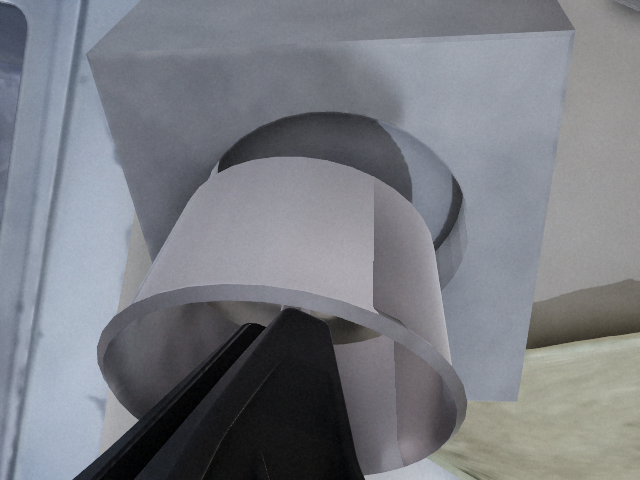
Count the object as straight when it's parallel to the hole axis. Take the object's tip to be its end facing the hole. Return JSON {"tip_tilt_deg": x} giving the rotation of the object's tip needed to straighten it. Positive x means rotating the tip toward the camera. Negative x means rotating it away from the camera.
{"tip_tilt_deg": -11}
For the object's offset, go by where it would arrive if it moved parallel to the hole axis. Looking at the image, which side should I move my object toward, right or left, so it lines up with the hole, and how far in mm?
Right, 5.2 mm
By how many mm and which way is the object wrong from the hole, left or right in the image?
5.2 mm left
